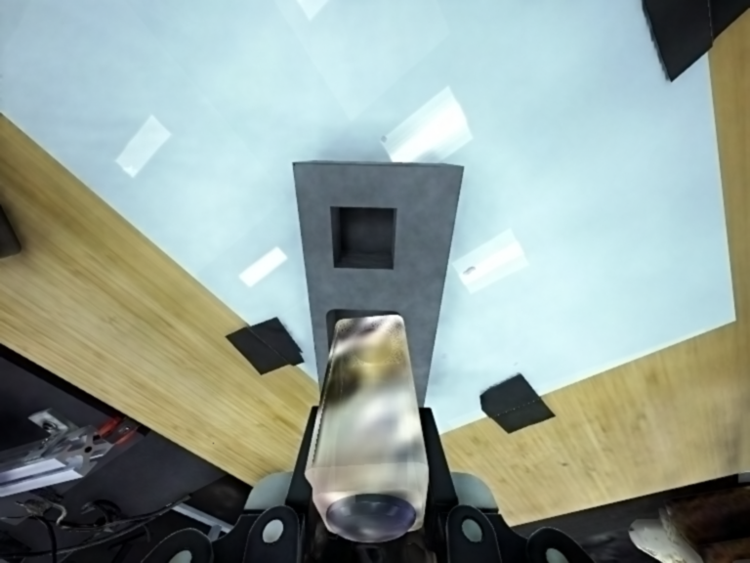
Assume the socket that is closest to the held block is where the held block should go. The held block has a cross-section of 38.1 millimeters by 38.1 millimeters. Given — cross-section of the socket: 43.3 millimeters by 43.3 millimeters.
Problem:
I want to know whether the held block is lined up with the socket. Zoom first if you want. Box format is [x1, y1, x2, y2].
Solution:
[210, 213, 560, 563]
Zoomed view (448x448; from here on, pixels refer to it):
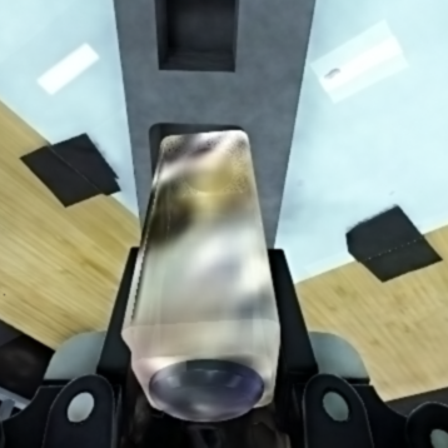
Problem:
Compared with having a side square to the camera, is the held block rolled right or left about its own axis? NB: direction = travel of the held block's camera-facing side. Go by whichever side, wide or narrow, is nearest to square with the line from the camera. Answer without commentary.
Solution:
Left
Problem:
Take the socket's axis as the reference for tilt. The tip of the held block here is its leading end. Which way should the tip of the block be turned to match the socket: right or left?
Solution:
Right
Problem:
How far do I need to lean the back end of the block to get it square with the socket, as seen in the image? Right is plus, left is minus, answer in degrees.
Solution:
-2°
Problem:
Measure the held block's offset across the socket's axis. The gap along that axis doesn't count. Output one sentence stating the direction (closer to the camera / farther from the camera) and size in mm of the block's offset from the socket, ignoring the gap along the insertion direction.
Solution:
The block is 1.3 mm closer to the camera.
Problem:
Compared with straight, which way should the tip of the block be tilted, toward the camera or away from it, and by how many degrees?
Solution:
Away from the camera, 2°
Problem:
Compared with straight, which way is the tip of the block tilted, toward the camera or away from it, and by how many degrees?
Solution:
Toward the camera, 2°
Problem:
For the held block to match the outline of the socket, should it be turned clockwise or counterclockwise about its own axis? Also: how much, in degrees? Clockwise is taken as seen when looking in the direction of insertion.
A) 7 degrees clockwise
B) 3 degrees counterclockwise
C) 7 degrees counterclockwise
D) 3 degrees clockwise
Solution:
A
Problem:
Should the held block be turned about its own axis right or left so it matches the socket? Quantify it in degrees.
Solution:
Right, 7 degrees
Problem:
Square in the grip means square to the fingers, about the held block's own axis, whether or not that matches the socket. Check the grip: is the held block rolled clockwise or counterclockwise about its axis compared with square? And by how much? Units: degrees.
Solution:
Counterclockwise, 8 degrees
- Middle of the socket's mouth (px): [196, 162]
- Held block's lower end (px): [208, 164]
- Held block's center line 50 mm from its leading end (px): [207, 273]
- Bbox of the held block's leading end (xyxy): [159, 127, 251, 196]
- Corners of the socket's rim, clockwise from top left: [147, 122], [246, 125], [240, 197], [153, 194]
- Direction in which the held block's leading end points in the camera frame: [0.00, -0.49, 0.87]
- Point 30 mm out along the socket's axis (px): [191, 214]
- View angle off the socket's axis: 41 degrees
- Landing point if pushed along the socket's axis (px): [208, 161]
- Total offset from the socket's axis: 5.3 mm
